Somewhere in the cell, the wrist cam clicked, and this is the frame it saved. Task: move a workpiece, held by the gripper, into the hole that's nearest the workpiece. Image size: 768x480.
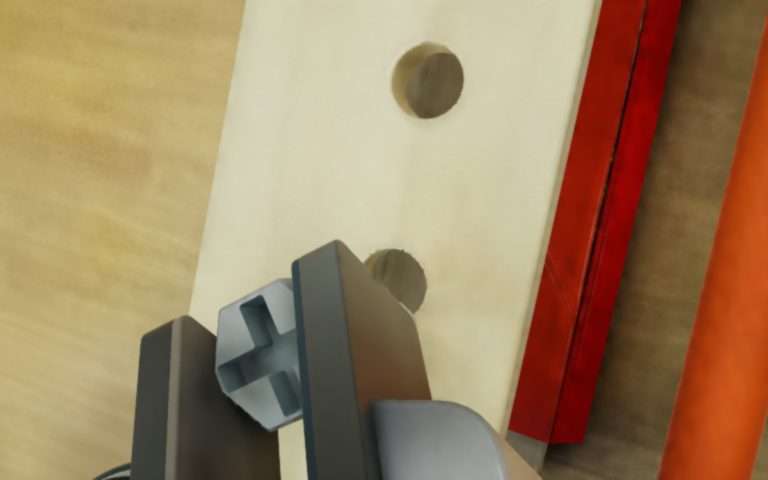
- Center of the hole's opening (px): (390, 285)
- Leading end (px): (399, 326)
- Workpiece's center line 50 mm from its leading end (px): (277, 354)
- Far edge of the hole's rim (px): (357, 296)
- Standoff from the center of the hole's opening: 8 mm
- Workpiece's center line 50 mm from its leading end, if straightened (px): (281, 374)
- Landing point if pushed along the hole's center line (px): (411, 321)
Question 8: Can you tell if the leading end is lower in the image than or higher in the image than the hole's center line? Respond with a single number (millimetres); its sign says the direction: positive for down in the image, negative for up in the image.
8
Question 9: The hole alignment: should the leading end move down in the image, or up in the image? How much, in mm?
Up, 8 mm
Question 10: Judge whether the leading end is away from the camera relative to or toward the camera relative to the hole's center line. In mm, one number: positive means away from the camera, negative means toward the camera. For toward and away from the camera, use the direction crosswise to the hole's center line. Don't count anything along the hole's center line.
-2
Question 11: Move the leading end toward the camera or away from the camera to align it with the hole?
Away
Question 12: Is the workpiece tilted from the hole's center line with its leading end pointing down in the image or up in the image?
Down
